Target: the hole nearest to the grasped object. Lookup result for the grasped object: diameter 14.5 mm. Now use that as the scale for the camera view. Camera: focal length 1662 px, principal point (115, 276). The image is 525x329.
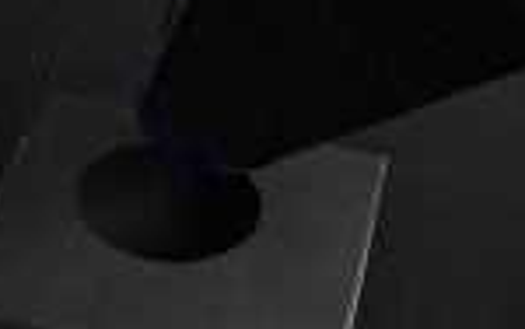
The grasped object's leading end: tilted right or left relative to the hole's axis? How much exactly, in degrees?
7.6° left
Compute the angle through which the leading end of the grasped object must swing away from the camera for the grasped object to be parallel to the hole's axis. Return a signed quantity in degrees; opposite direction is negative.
-1.3
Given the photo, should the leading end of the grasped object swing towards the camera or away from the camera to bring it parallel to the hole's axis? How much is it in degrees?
1.3° towards
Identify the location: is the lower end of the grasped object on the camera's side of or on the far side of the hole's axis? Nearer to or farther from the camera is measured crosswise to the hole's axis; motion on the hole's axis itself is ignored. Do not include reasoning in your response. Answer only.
Far side
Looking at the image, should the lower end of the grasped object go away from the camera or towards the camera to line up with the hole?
Towards
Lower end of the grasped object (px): (212, 123)
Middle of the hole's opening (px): (168, 199)
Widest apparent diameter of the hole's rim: 189 px
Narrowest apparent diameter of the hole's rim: 118 px
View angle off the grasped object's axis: 53.0°
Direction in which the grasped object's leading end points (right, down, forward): [-0.18, 0.71, 0.68]
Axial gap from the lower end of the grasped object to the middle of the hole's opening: 3.6 mm
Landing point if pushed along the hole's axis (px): (209, 155)
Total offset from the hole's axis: 7.7 mm
